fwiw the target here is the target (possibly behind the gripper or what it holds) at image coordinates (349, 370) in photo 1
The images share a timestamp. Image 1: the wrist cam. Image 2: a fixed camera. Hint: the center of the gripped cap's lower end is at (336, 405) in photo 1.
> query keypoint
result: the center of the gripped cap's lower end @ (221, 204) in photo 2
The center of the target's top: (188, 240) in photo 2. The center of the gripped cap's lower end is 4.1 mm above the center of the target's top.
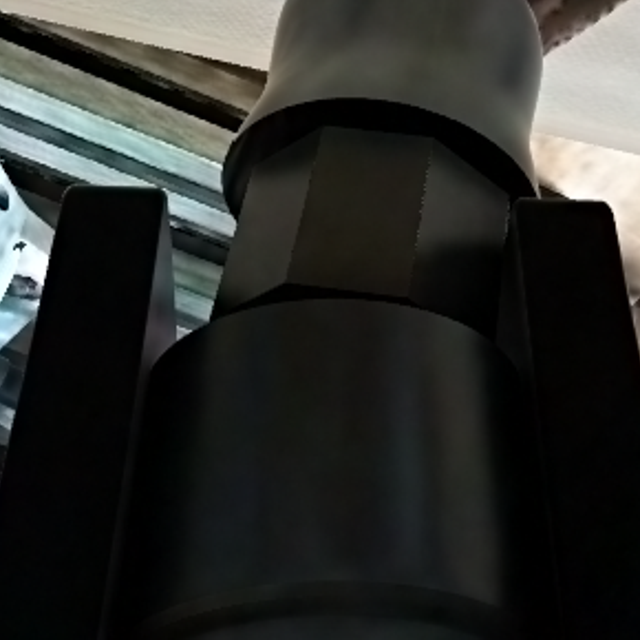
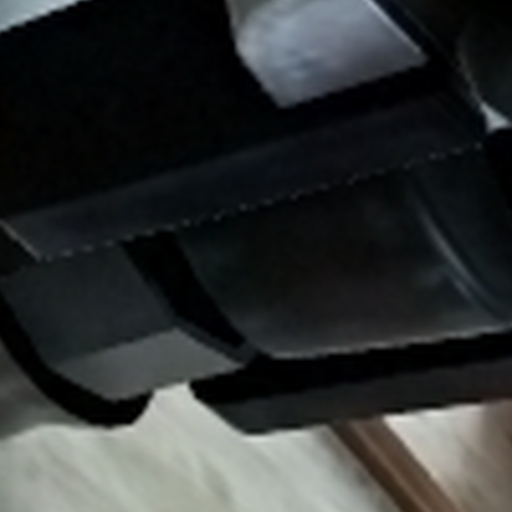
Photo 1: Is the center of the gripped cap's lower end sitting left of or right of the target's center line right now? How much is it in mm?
left, 0.5 mm
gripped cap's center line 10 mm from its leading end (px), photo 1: (333, 550)
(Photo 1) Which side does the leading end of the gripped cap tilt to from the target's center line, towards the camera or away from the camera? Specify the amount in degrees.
away, 1 degree
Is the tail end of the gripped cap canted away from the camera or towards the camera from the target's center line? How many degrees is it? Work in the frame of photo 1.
towards, 1 degree
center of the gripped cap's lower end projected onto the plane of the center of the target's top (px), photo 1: (346, 353)
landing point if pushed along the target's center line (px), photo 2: (183, 218)
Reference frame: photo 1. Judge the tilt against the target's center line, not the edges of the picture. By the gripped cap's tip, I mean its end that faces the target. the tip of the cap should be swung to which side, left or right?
right
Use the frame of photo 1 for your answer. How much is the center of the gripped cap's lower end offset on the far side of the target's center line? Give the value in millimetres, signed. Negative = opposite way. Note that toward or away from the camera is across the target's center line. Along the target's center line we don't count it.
-2.2
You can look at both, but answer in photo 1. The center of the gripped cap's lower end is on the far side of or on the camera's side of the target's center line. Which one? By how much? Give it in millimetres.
camera's side, 2.2 mm
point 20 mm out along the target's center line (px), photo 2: (399, 167)
